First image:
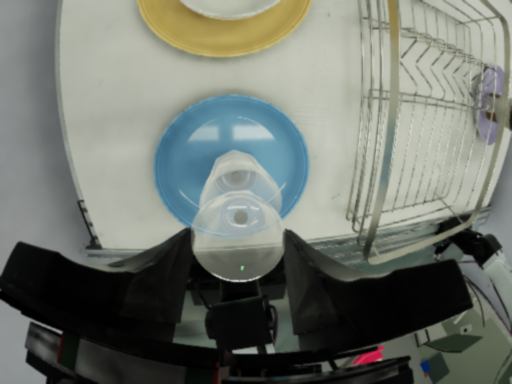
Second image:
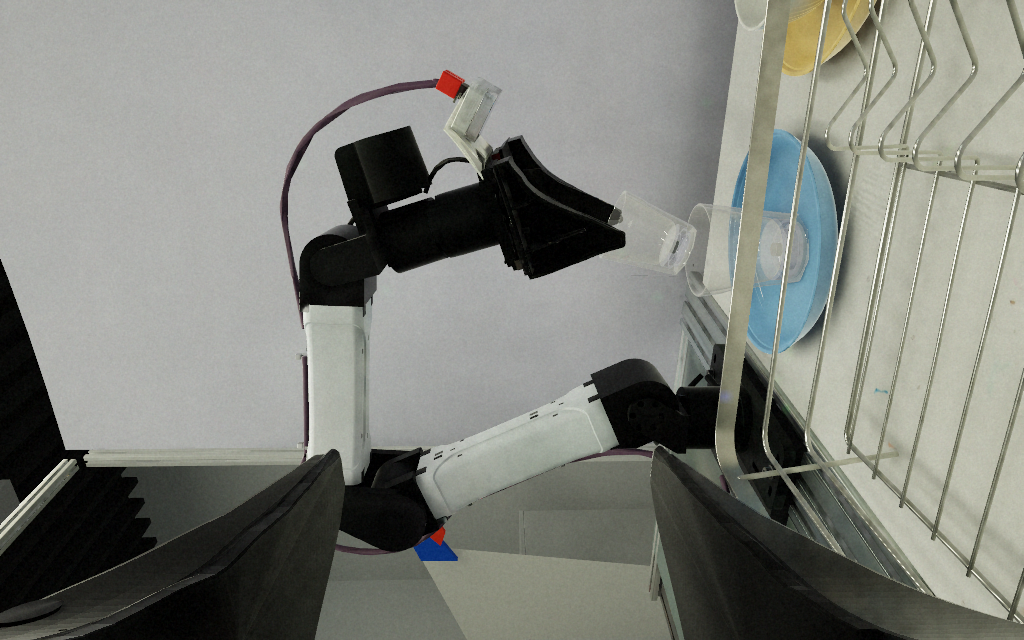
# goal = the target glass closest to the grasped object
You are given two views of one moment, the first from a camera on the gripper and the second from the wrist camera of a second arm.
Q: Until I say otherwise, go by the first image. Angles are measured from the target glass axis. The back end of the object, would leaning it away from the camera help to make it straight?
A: Yes

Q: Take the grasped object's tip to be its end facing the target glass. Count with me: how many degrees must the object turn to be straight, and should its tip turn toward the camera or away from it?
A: 20 degrees, toward the camera.

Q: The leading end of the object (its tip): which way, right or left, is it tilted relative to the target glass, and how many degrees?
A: Right, 4°

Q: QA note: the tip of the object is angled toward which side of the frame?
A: Right
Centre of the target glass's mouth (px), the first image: [241, 206]
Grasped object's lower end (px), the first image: [241, 213]
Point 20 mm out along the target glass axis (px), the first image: [243, 218]
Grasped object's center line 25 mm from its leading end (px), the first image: [240, 221]
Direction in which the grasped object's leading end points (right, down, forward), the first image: [-0.03, -0.17, 0.99]
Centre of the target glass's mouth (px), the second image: [697, 250]
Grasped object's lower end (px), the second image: [684, 250]
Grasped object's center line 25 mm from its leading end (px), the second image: [658, 241]
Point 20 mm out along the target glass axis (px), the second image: [675, 250]
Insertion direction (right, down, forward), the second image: [1.00, -0.01, 0.02]
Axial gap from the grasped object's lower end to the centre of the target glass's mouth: 11.2 mm
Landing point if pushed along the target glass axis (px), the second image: [697, 250]
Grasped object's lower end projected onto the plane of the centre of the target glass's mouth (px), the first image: [240, 207]
